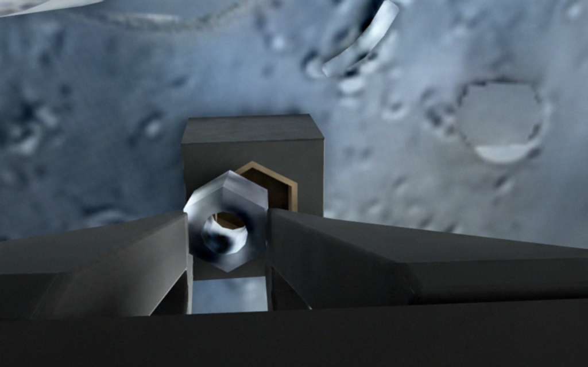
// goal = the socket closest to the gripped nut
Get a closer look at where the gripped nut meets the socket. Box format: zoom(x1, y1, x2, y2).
zoom(130, 60, 370, 300)
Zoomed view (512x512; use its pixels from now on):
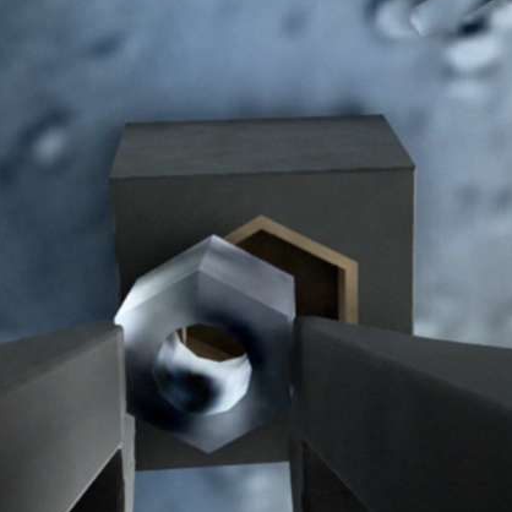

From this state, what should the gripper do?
Swing the gripped nut's tail end 6° right and 3° away from the camera, pivoting on its leading end. Shift the gripped nut 4.5 mm right and 1.3 mm away from the camera. Then push it straight in.

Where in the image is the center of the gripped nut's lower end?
(217, 320)

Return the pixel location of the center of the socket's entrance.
(264, 317)

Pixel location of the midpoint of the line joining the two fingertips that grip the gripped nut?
(211, 383)

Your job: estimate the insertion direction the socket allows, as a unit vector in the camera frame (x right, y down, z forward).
[-0.11, -0.34, 0.94]

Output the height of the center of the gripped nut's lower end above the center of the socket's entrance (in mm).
3.1 mm

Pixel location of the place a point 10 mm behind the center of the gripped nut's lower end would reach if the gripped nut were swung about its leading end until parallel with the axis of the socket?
(218, 364)

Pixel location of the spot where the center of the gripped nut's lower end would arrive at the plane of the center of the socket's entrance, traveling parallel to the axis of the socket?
(217, 308)
